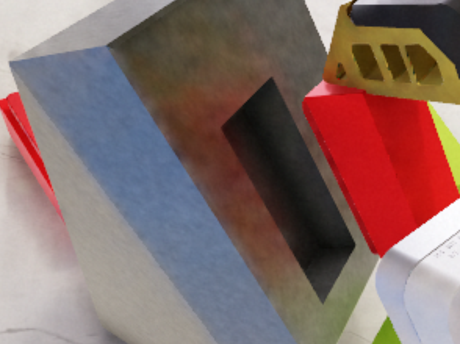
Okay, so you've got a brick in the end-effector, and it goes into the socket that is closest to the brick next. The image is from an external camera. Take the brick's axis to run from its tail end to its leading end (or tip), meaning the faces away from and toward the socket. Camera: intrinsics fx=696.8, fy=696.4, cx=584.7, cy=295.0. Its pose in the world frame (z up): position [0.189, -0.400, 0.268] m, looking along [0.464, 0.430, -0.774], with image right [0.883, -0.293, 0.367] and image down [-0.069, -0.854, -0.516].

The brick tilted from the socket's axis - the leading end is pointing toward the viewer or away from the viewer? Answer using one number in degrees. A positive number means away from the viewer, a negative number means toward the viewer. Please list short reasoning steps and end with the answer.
If it were straight, the brick would be seen about 62° from end-on
It's seen about 56° from end-on
Its tail end leans 62 - 56 = 6° toward the viewer, so its leading end points away from the viewer
Final answer: 6
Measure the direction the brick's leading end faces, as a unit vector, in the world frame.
[-0.71, 0.41, -0.56]
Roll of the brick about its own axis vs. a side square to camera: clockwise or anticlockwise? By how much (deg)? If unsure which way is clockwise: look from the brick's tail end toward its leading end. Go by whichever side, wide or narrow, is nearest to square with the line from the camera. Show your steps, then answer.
Across its leading end, its midline runs from [320, 82] to [389, 235]
Square to the camera, that would run from [347, 73] to [367, 252]
So it's rolled about 30° anticlockwise
Final answer: 30° anticlockwise
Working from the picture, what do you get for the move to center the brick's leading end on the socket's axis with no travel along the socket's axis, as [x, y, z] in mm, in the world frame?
[-10.3, -15.8, 5.9]
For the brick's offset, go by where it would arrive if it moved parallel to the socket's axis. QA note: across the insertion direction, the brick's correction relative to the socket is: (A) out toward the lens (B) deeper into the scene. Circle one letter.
A
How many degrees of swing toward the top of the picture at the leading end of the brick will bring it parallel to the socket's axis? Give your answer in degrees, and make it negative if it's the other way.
-4
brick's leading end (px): [357, 164]
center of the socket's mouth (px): [298, 195]
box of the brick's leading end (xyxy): [298, 63, 404, 258]
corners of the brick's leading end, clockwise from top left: [298, 102], [340, 63], [404, 213], [373, 258]
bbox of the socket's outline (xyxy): [220, 76, 356, 305]
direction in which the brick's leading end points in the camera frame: [-0.96, -0.01, 0.28]
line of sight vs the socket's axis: 58°
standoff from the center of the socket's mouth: 12.0 mm
